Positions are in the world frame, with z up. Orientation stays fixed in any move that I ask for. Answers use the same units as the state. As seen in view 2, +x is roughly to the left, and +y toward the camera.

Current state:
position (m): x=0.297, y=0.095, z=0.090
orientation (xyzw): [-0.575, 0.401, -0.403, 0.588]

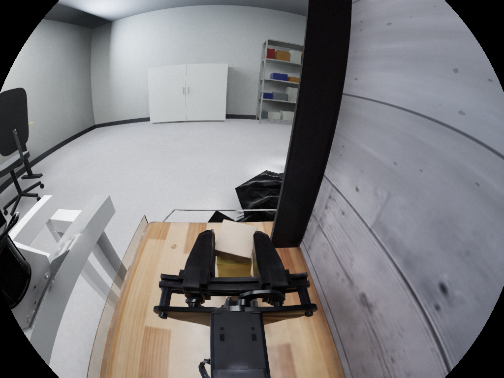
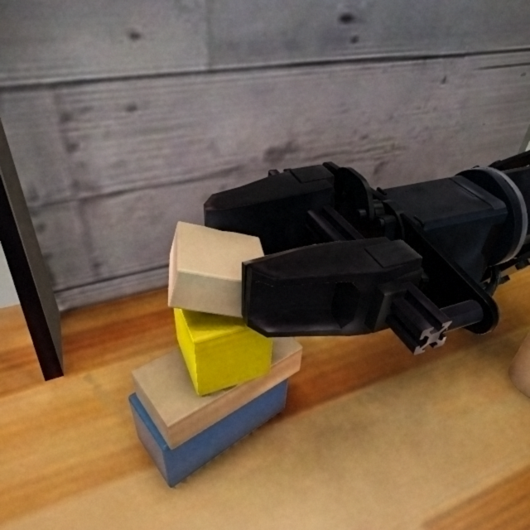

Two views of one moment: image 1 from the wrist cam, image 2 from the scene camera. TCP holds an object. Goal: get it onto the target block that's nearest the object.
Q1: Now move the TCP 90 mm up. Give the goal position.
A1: x=0.297, y=0.095, z=0.180

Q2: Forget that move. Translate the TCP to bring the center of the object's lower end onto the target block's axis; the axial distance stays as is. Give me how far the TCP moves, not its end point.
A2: x=-0.003, y=0.001, z=0.000

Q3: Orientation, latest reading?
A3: [-0.575, 0.401, -0.403, 0.588]
